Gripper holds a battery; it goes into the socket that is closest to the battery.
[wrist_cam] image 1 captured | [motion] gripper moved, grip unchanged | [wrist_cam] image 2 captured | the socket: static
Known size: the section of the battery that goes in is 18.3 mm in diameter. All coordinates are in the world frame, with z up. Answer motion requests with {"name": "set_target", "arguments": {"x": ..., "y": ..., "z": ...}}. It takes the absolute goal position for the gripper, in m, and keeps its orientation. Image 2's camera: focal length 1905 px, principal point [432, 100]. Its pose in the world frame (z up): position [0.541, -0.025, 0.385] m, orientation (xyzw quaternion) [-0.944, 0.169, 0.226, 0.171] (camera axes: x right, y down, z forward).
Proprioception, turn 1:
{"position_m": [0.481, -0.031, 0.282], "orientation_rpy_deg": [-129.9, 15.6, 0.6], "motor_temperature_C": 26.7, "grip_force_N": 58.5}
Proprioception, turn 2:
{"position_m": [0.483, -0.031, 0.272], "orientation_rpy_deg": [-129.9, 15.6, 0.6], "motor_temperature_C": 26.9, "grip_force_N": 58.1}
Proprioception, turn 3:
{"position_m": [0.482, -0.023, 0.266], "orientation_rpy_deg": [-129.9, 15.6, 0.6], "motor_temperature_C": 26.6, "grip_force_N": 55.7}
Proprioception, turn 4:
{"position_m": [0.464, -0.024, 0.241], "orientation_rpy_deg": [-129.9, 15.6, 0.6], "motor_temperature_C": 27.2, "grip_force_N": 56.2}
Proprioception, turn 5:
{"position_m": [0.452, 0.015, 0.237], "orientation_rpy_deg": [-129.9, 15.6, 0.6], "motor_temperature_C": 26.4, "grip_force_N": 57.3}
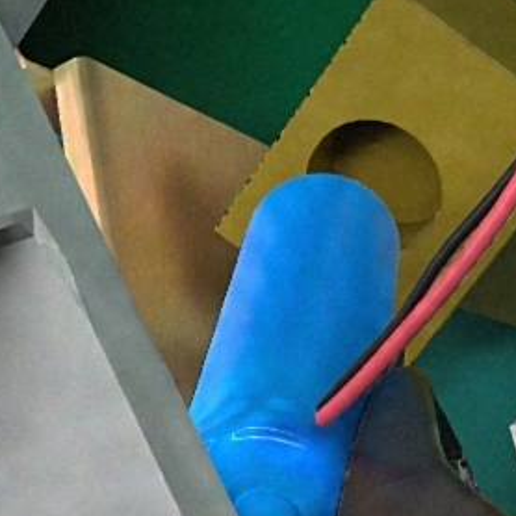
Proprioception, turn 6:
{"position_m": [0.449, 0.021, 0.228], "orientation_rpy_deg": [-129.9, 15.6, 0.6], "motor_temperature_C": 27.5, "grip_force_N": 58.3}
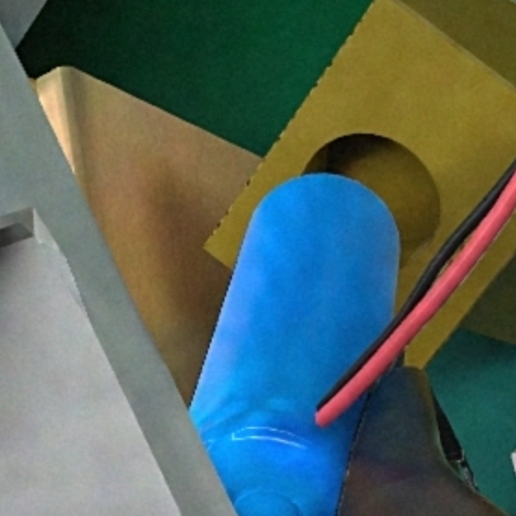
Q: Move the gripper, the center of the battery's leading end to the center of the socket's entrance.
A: {"name": "set_target", "arguments": {"x": 0.448, "y": 0.030, "z": 0.212}}
